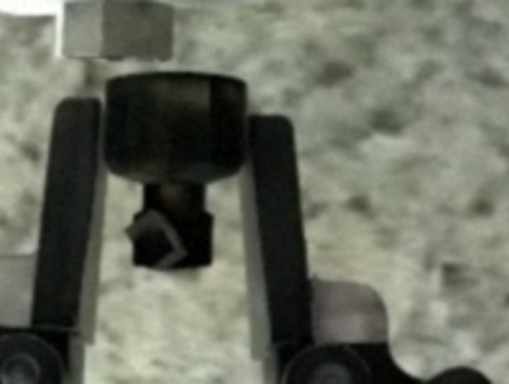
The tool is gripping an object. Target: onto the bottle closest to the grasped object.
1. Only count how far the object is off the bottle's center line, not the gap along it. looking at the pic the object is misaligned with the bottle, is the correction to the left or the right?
to the left
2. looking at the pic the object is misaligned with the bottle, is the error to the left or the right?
to the right
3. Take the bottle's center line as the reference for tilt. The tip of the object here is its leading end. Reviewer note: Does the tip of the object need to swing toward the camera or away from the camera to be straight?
The tip needs to swing 7° toward the camera.
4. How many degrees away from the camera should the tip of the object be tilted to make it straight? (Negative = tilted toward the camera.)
-7°
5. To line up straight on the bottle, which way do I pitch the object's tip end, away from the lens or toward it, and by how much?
Toward the lens, 7°
